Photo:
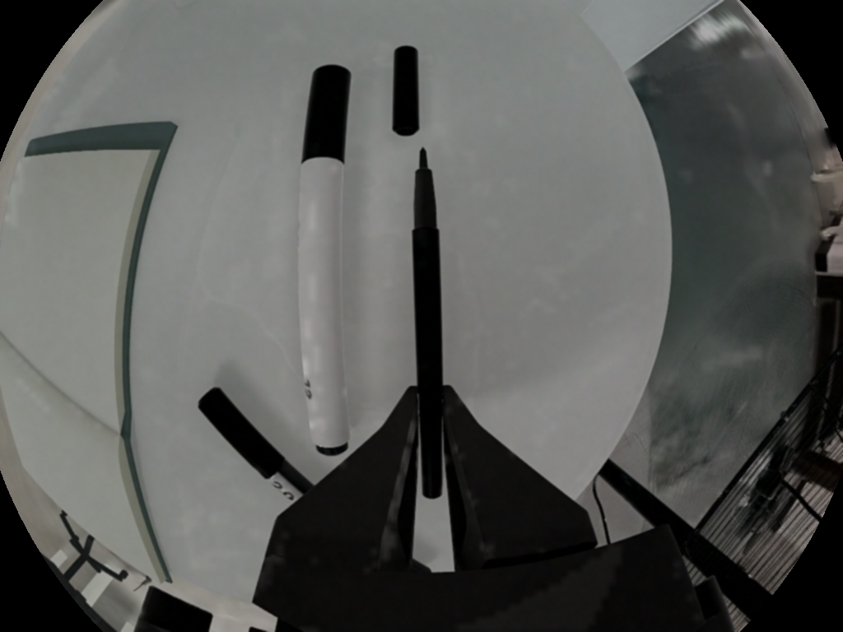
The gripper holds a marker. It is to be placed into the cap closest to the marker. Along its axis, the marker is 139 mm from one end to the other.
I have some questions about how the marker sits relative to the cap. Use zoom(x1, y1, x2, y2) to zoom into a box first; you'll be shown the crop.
zoom(390, 80, 540, 230)
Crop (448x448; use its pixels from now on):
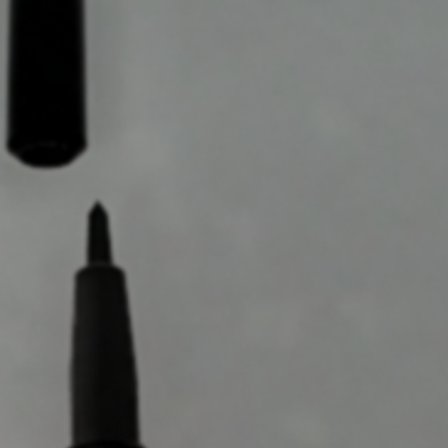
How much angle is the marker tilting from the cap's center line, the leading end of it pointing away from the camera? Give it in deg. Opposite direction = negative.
-1
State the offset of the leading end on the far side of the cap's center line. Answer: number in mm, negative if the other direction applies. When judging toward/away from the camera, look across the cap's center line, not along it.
-1
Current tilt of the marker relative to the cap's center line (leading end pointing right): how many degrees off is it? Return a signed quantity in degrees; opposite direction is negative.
-1
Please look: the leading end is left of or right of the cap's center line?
Right
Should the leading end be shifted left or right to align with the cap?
Left
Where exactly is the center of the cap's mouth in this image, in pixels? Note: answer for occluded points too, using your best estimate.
(46, 156)
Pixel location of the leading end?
(97, 200)
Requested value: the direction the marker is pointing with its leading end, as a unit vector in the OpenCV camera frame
[-0.03, -0.99, -0.12]
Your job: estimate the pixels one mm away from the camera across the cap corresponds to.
3.5
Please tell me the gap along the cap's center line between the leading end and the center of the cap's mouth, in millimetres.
7
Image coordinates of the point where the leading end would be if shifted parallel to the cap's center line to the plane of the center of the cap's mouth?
(96, 152)
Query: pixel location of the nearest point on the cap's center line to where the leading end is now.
(46, 203)
